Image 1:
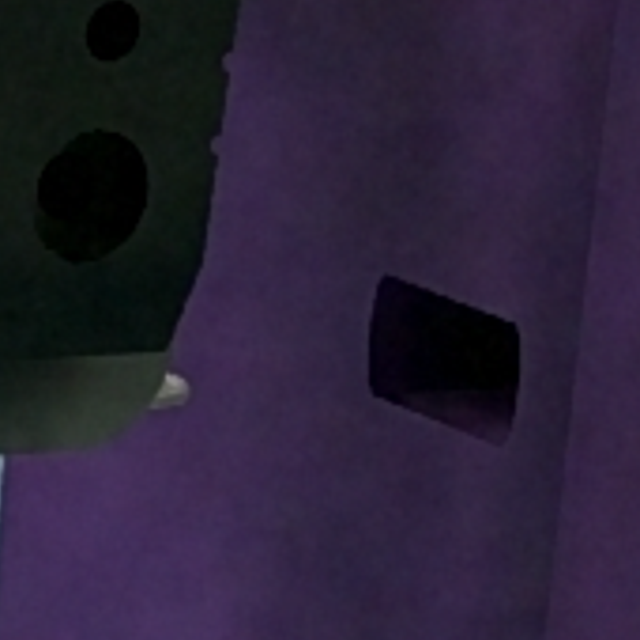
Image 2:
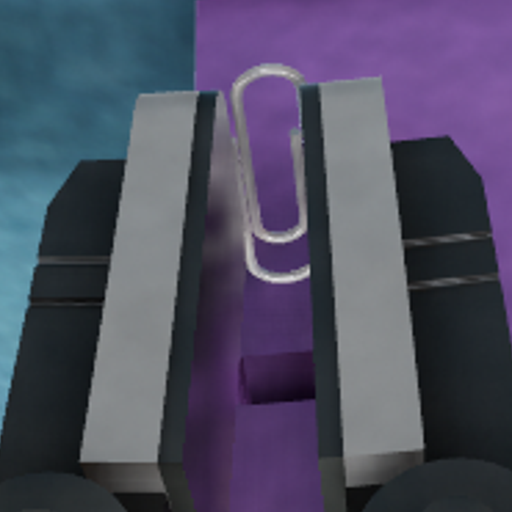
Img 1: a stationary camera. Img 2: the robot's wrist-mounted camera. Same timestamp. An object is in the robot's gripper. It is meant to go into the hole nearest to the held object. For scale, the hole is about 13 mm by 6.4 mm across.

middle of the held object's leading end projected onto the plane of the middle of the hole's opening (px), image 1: [435, 370]
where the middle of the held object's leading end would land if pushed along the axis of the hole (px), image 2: [300, 370]
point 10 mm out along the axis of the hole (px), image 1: [283, 368]
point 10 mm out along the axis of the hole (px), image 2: [288, 322]
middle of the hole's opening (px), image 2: [295, 376]
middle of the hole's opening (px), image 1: [442, 359]
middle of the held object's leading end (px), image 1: [176, 383]
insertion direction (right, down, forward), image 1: [0.84, -0.07, 0.54]
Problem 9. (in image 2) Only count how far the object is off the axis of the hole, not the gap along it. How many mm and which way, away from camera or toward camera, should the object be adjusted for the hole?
1 mm toward the camera.
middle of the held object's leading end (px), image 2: [288, 280]
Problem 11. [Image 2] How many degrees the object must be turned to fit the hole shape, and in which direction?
3.5° clockwise
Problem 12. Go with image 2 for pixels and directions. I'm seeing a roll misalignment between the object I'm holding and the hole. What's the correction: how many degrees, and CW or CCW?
3.5° CW
